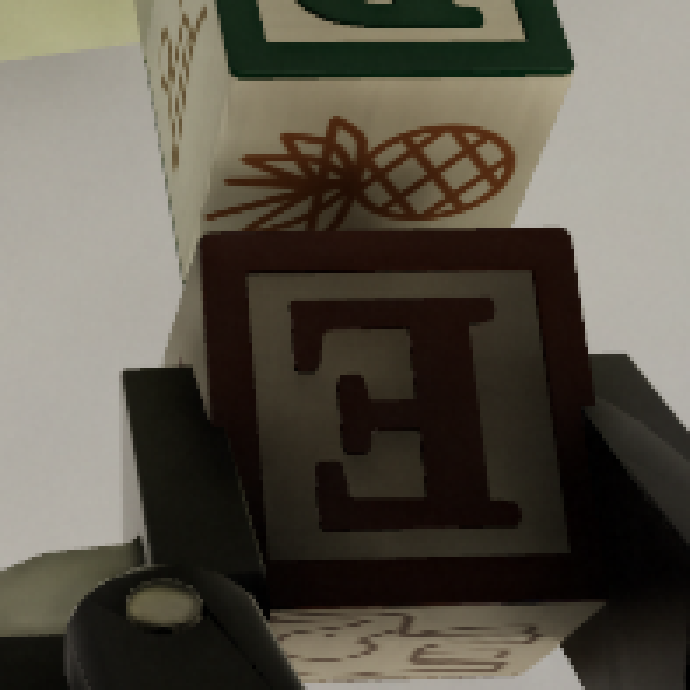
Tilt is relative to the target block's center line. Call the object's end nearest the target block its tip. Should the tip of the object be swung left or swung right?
It should be swung left.
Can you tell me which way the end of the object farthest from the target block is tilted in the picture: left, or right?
Left
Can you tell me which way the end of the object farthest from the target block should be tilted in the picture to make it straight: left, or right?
Right
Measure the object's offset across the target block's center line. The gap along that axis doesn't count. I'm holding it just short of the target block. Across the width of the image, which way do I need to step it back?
To the right.
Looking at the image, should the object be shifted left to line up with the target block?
No
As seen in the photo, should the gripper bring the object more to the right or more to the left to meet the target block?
It should bring it more to the right.
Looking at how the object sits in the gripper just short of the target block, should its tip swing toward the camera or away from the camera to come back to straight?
Its tip should swing 14° away from the camera.
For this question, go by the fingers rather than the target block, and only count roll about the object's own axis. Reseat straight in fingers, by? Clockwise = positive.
-2°
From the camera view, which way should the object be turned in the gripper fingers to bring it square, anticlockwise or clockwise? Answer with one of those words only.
anticlockwise
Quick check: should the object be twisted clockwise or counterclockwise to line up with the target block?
clockwise
